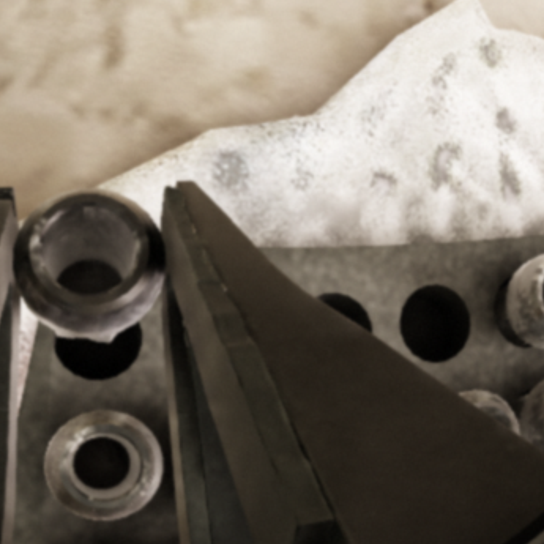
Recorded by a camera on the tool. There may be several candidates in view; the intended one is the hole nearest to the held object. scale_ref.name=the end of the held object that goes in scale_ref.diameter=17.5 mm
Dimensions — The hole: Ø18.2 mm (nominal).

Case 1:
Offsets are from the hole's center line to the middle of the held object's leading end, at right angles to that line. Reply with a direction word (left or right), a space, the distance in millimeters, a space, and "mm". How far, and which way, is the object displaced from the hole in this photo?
left 2.0 mm
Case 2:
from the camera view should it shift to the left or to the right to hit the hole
to the right
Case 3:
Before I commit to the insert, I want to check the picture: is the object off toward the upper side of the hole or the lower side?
It's off toward the upper side in the picture.
